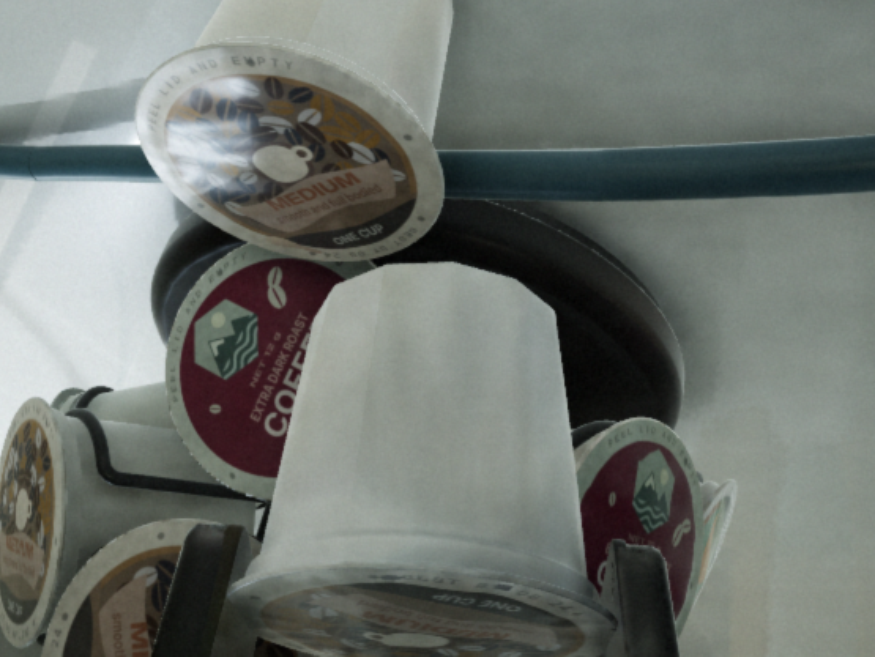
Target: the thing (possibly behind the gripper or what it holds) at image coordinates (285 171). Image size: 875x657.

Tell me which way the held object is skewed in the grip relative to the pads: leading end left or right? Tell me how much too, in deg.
0°

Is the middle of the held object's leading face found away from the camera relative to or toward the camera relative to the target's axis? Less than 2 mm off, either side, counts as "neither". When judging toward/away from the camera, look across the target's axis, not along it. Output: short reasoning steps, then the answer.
Leading end at (436, 326), target at (285, 171)
Gap along the axis ≈ 17.4 mm
Pushed straight on, it lands at (457, 236)
Its miss has a component of 12.1 px away from the camera
Scale that way ≈ 3.75 px/mm
Offset = 12.1 / 3.75 = 3.2 mm
So: Away

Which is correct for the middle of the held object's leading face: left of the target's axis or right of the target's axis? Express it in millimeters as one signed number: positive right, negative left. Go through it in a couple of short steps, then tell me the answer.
Leading end at (436, 326), target at (285, 171)
Gap along the axis ≈ 17.4 mm
Pushed straight on, it lands at (457, 236)
Its miss has a component of 183.3 px right
Scale that way ≈ 6.24 px/mm
Offset = 183.3 / 6.24 = 29.4 mm
So: 29.4

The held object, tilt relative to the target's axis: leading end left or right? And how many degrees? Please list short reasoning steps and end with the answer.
Leading end at (436, 326)
30 mm back along its center line: (425, 515)
If it were straight, that would be at (393, 509)
The difference has a component of 32.6 px right
At about 7.31 px/mm, that's 32.6 / 7.31 = 4.5 mm
Its rear end leans asin(4.5 / 30) = 9° that way, so its leading end points left
So: Left, 9°
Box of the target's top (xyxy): [134, 51, 441, 266]
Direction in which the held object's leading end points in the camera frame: [0.08, -0.84, 0.54]
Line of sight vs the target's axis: 53°
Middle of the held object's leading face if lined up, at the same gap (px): (253, 259)
